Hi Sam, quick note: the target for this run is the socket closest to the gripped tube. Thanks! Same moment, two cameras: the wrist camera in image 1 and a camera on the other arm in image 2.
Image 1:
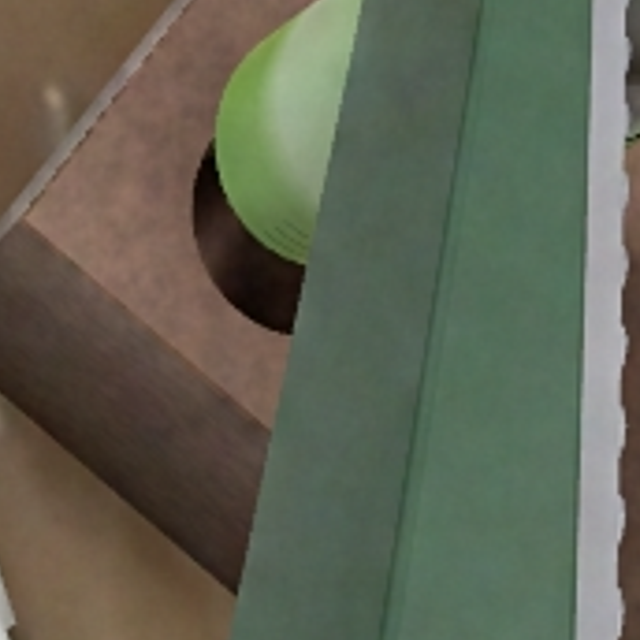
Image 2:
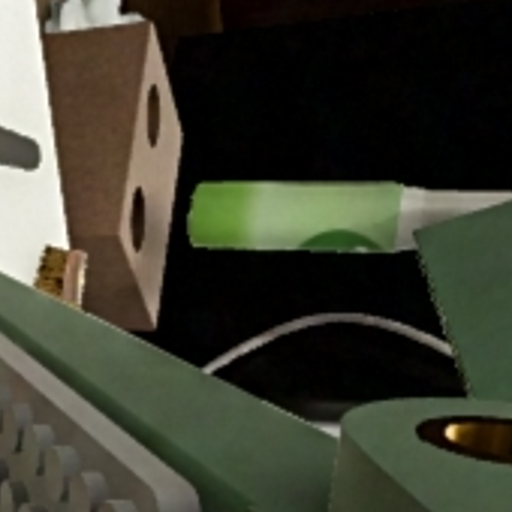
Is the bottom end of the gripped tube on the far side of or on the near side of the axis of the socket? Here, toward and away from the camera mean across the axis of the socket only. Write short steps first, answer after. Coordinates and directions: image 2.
Image 2: leading end at (194, 214), socket at (138, 219)
Image 1: leading end at (324, 145), socket at (311, 210)
Let g be the gap along the axis, d the offset away from image 2's camera, and s the offset downward in image 2
s ≈ -0.8 mm
In image 2 it looks 15.7 mm out along the axis: 0.98 g + 0.2 d = 15.7
In image 1 it looks -3.5 mm across the axis (down is positive): 0.66 d + 0.75 s = -3.5
Solving: g = 16.9 mm, d = -4.4 mm
=> Near side
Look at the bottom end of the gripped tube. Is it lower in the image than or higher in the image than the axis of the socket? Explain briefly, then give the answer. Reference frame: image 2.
Leading end at (194, 214), socket at (138, 219)
Gap along the axis ≈ 16.9 mm
Pushed straight in, it lands at (135, 216)
Its miss has a component of 2.6 px toward the top of the picture
Scale that way ≈ 3.23 px/mm
Offset = 2.6 / 3.23 = 0.8 mm
=> Higher
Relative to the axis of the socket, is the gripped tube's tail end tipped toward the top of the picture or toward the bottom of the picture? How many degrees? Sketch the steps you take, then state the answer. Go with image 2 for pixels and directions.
Leading end at (194, 214)
50 mm back along its center line: (388, 219)
If it were straight, that would be at (389, 207)
The difference has a component of 12.0 px toward the bottom of the picture
At about 3.64 px/mm, that's 12.0 / 3.64 = 3.3 mm
Its tail end leans asin(3.3 / 50) = 4° that way, so its leading end points toward the top of the picture
=> Down, 4°
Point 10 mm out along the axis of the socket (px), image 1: (347, 184)
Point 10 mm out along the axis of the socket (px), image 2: (172, 218)
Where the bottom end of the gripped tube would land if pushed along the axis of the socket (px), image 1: (264, 193)
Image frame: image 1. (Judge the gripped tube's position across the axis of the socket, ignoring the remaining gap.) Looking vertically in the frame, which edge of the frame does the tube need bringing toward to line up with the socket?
The bottom edge
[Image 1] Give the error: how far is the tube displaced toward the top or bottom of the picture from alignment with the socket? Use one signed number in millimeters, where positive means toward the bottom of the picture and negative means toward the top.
-1.1 mm
